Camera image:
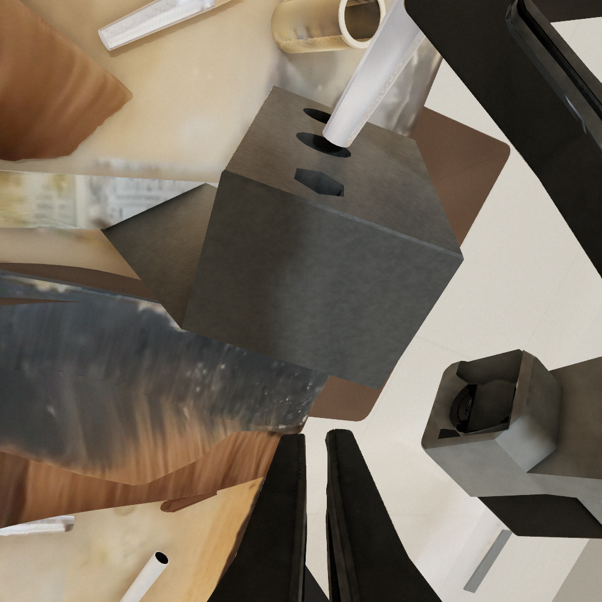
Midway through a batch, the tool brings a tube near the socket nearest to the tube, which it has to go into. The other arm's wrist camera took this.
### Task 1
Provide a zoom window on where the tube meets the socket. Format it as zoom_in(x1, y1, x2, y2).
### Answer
zoom_in(220, 0, 500, 280)
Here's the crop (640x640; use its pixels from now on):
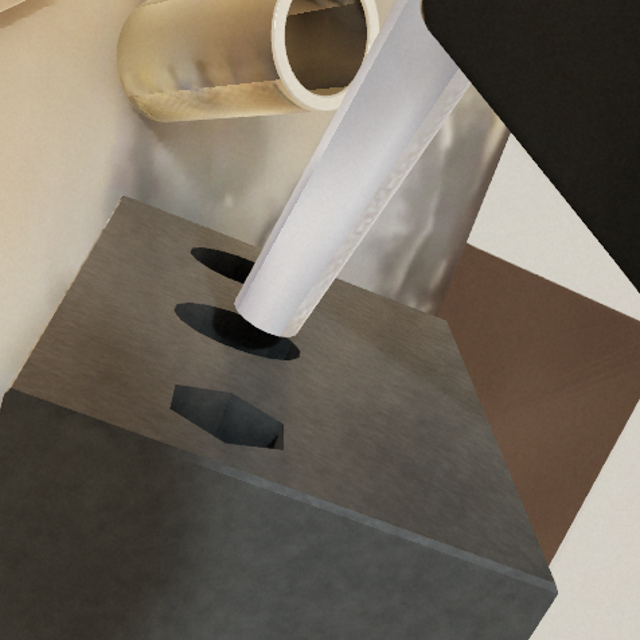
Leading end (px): (265, 317)
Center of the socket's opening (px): (238, 331)
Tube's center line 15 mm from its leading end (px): (352, 176)
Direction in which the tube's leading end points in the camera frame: [-0.41, 0.50, 0.76]
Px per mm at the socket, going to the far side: 3.2
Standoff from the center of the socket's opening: 0.0023 m
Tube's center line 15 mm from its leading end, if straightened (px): (332, 146)

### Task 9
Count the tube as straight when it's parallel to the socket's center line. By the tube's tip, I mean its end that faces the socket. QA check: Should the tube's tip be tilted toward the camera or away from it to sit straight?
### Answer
The tip should be tilted 17° toward the camera.

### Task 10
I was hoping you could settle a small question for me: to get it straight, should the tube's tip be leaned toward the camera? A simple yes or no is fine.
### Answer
Yes

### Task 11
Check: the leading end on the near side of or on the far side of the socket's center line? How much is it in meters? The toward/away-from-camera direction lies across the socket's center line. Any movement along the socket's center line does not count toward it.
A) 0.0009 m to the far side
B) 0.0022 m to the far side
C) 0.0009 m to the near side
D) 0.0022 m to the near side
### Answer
C

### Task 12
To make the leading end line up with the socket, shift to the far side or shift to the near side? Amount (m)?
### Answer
0.0009 m to the far side

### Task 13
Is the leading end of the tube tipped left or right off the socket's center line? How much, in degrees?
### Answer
9 degrees left

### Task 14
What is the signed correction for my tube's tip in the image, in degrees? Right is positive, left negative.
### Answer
9°

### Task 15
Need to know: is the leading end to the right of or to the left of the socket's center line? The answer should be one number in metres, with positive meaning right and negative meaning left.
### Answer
0.0019
